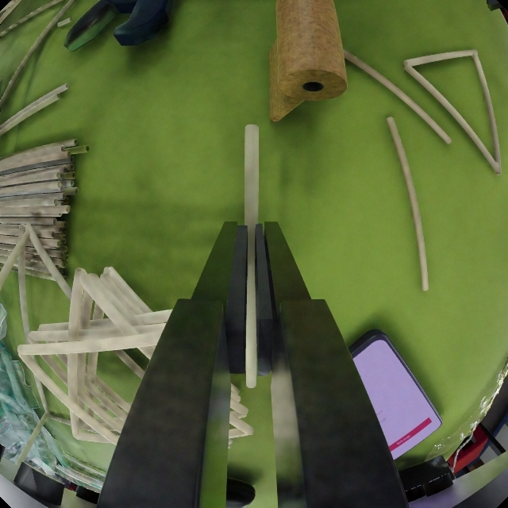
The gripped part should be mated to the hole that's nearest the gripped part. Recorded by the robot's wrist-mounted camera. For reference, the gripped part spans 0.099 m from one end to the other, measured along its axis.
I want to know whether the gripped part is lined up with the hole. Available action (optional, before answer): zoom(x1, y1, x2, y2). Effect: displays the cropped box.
zoom(100, 0, 340, 240)
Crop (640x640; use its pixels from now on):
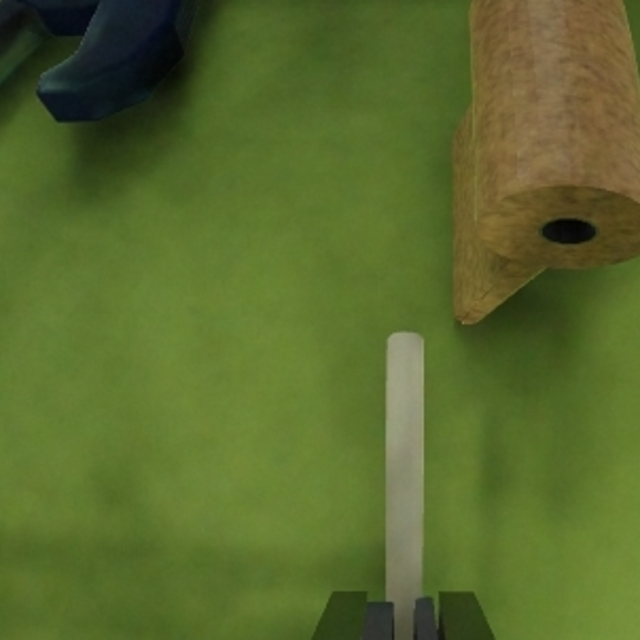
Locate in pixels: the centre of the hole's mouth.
(568, 231)
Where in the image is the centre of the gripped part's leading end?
(405, 335)
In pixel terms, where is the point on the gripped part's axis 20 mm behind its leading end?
(404, 502)
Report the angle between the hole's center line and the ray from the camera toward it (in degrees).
61°
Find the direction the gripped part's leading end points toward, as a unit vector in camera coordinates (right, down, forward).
[0.01, -0.97, -0.26]
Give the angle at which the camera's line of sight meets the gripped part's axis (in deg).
75°
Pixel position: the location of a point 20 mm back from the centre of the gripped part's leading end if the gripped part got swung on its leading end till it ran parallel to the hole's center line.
(402, 501)
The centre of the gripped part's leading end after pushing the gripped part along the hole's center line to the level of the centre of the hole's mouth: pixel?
(407, 215)
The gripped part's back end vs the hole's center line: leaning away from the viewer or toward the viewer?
Away
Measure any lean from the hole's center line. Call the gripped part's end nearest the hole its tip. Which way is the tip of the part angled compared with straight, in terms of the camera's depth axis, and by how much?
Toward the camera, 5°
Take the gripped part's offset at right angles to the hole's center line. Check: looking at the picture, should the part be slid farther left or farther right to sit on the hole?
Farther right
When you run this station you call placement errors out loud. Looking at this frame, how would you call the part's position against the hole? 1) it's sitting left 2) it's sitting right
1
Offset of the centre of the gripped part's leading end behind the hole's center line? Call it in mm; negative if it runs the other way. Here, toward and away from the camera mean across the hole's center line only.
-4
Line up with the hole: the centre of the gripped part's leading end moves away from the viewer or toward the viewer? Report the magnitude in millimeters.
Away, 4 mm
